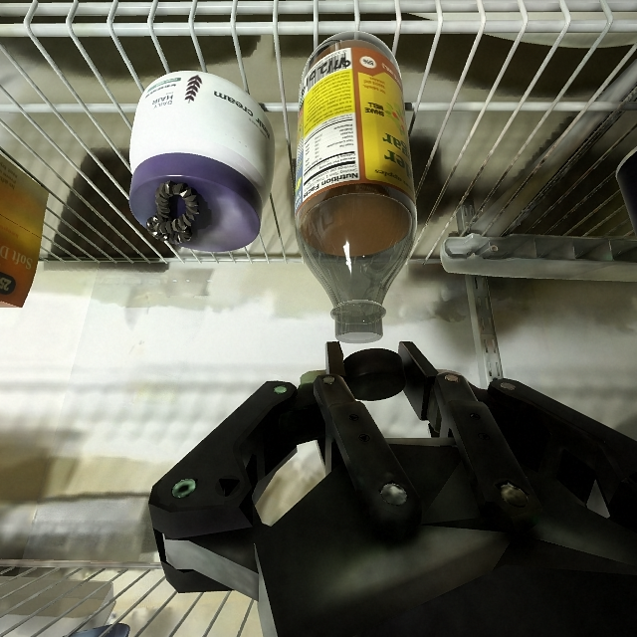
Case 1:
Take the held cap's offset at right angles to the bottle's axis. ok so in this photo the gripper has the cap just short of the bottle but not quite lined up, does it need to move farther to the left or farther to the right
farther to the left
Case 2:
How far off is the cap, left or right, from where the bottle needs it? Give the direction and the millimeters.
6.0 mm right
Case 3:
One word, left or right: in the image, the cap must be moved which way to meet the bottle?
left
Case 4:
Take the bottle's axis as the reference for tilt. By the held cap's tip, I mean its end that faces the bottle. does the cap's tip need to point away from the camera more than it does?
no
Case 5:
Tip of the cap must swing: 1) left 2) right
2
